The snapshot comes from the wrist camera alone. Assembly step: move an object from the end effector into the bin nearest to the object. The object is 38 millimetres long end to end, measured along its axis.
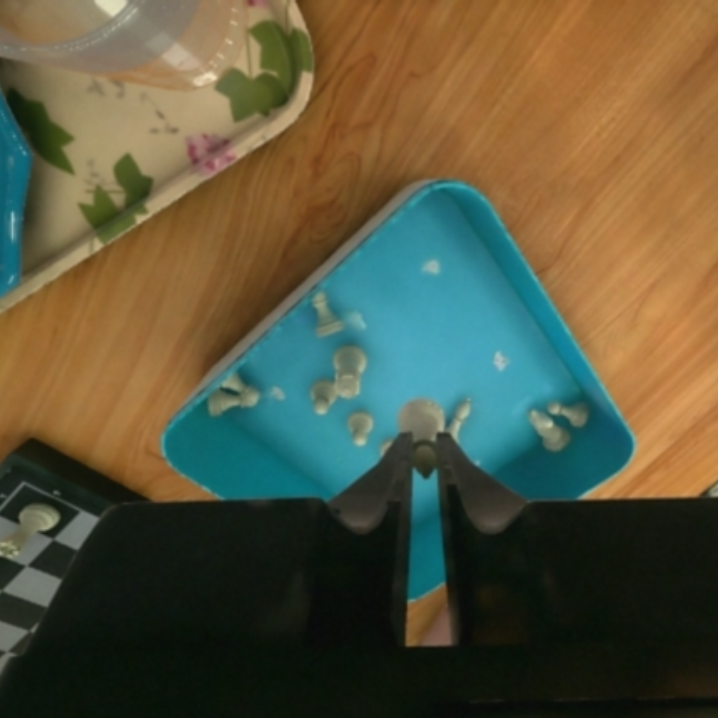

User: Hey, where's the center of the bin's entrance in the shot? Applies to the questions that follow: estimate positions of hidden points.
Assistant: (422, 453)

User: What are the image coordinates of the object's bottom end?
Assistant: (420, 417)

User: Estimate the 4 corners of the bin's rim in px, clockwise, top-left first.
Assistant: (146, 450), (459, 161), (644, 455), (401, 609)

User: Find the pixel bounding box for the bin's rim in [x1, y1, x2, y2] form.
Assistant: [146, 161, 644, 609]

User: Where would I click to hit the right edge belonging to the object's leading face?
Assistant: (443, 413)

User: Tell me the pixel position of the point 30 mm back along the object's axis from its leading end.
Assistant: (424, 462)

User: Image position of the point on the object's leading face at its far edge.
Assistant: (424, 436)

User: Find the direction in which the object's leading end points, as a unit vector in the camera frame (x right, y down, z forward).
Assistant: [-0.06, -0.50, 0.86]

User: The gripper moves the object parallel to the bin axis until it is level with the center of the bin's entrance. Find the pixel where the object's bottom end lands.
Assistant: (416, 398)

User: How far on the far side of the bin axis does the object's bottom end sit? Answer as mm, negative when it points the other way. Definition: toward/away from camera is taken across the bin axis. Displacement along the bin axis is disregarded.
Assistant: -31.4

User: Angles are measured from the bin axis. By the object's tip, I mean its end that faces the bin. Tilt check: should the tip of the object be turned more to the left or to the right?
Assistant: left
